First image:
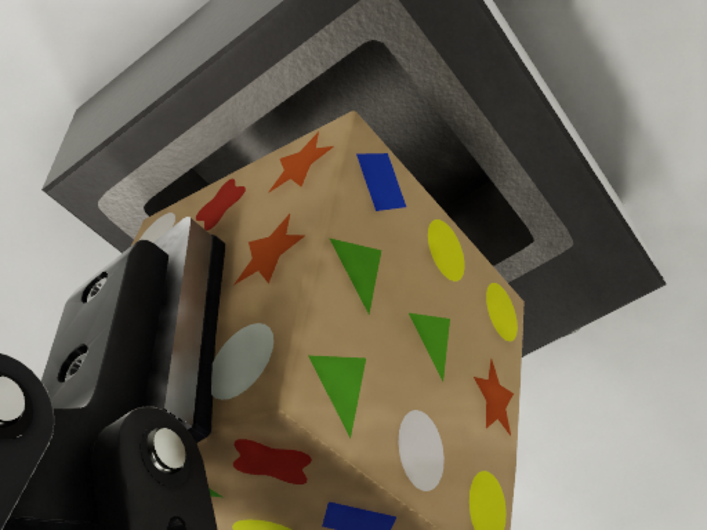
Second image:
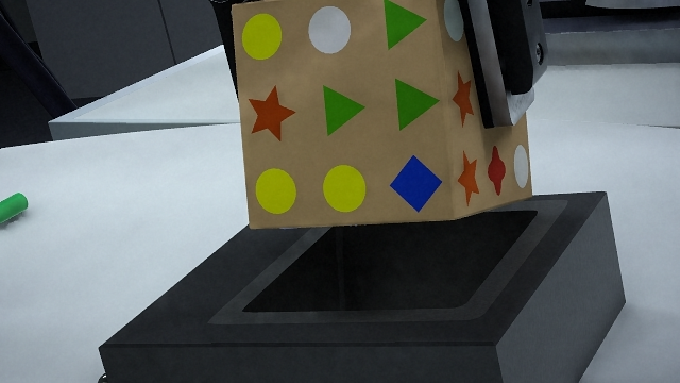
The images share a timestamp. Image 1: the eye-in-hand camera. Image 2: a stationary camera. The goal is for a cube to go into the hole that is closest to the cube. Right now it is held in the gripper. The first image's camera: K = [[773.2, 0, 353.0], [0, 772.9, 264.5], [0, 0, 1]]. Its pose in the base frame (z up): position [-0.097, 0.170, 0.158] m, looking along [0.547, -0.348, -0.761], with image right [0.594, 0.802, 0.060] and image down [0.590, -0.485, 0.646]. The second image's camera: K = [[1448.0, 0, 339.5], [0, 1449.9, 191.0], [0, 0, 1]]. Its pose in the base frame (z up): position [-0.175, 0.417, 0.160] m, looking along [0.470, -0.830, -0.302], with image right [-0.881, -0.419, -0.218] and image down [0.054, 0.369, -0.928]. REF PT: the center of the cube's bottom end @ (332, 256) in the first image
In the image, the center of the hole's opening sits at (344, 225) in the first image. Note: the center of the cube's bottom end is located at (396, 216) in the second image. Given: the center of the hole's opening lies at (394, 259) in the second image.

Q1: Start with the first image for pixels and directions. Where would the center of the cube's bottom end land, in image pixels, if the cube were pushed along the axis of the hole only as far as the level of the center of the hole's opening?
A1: (330, 223)
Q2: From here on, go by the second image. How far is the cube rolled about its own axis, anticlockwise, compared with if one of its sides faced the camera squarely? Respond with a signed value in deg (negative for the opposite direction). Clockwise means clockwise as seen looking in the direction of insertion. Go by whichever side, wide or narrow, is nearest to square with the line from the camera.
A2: -25
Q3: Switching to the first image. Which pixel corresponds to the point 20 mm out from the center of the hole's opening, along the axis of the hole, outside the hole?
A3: (350, 290)
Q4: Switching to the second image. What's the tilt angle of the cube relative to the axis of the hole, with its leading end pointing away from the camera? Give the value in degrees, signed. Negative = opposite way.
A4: -15
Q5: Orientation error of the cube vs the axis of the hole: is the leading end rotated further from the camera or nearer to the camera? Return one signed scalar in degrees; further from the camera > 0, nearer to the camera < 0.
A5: -15
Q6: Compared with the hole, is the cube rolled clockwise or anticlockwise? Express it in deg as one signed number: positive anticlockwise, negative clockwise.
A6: 1
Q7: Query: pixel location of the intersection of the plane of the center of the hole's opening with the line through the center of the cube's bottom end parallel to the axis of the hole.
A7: (405, 255)
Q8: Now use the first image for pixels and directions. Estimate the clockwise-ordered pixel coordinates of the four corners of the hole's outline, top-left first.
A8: (136, 207), (378, 32), (537, 241), (320, 362)
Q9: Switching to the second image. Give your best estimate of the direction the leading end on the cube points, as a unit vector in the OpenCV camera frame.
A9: [0.10, 0.99, 0.05]
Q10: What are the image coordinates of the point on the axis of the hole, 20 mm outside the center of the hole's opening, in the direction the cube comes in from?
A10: (377, 184)
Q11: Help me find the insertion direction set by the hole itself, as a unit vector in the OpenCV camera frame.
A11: [0.22, 0.93, 0.30]
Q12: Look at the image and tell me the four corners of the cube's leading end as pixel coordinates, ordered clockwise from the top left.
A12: (249, 234), (347, 211), (534, 199), (456, 222)
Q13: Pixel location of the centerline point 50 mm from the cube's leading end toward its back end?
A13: (377, 14)
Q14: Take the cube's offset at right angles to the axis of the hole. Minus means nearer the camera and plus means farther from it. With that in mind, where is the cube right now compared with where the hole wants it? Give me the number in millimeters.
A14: +1 mm
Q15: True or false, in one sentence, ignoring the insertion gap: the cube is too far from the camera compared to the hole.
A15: True, it is too far from the camera.
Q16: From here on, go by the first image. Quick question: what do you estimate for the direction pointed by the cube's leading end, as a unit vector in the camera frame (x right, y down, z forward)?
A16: [0.16, -0.76, 0.63]
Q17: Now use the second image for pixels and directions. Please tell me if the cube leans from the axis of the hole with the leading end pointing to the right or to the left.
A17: left
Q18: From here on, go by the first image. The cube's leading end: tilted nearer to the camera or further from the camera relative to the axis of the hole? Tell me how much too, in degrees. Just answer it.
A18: nearer, 10°
